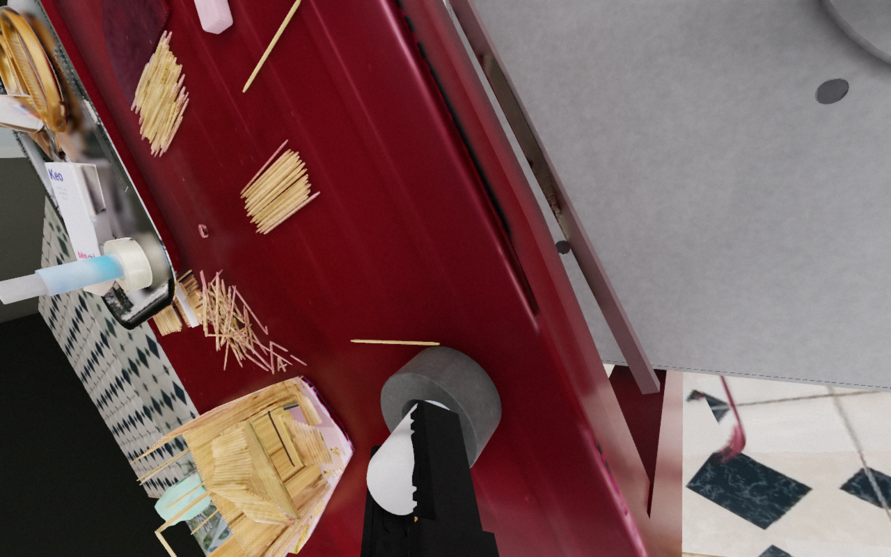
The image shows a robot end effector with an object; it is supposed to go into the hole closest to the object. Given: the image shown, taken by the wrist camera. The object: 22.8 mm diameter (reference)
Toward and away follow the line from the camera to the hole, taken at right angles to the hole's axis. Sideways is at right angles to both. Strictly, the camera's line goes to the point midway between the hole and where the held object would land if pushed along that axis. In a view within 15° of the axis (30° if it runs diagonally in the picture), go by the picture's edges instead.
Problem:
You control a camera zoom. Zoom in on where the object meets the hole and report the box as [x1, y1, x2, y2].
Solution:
[290, 310, 520, 540]
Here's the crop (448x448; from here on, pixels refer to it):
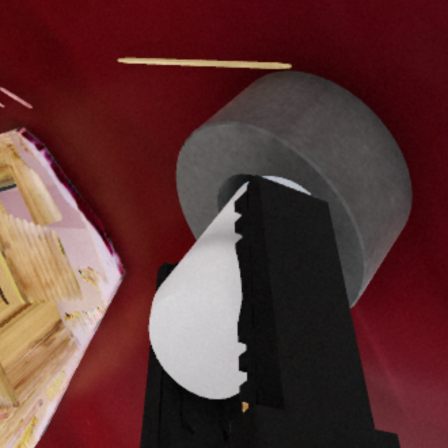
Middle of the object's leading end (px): (279, 228)
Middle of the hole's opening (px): (262, 224)
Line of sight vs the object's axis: 42°
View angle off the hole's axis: 54°
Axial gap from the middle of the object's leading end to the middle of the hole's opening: 9.4 mm
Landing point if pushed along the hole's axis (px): (304, 199)
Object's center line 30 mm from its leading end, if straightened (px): (181, 345)

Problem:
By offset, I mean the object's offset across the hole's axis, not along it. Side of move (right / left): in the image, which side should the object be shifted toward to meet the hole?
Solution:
Left

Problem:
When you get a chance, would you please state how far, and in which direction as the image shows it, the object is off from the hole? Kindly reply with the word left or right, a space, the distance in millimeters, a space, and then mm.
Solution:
right 3.2 mm

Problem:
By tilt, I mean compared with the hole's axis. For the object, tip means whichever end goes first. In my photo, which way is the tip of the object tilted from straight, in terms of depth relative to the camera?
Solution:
Away from the camera

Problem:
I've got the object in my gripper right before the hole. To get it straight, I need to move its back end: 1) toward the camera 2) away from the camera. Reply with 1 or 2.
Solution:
2

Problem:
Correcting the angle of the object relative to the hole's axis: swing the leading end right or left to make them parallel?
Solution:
Right

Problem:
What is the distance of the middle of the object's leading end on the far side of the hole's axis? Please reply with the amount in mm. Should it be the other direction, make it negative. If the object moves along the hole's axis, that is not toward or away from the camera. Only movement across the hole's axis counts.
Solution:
-16.2

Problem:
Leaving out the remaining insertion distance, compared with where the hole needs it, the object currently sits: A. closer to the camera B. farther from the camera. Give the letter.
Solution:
A
